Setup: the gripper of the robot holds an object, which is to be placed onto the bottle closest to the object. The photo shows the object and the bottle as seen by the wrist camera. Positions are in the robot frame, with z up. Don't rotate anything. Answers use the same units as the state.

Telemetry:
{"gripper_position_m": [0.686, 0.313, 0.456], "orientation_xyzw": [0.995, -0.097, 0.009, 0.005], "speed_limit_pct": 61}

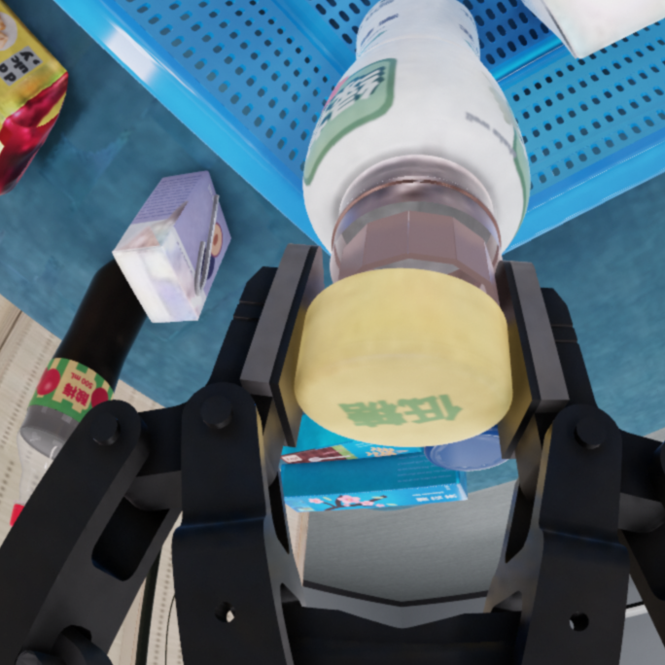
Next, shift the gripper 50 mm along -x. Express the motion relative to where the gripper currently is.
[-0.050, 0.000, 0.000]

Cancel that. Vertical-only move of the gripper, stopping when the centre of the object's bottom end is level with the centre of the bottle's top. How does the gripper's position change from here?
[0.000, 0.000, -0.005]
